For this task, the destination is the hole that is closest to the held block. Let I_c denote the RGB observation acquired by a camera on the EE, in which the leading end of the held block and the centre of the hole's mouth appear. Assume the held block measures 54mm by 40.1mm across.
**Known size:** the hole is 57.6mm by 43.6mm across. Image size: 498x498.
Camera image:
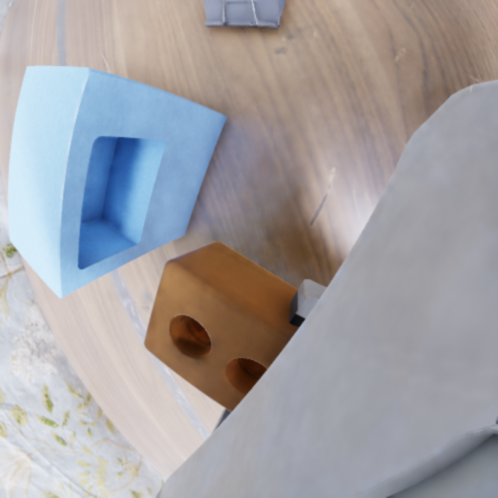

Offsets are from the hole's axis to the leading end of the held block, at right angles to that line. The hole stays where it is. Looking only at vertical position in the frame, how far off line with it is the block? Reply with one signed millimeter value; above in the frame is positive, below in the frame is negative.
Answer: -21.3 mm
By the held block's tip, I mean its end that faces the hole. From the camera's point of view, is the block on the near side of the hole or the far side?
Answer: The far side.
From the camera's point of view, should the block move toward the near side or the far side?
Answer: Toward the near side.
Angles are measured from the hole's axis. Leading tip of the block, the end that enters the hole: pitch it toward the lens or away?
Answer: Toward the lens
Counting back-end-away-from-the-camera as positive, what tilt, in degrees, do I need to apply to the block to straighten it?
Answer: 3 degrees
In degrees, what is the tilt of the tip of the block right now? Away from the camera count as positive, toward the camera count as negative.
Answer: +3°
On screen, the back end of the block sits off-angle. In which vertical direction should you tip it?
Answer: Up
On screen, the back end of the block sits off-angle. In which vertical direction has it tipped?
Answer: Down
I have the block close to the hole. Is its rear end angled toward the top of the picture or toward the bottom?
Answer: Bottom
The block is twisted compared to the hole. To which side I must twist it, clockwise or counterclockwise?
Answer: Counterclockwise
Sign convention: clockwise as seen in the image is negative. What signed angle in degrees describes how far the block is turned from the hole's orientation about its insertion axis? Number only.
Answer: -2
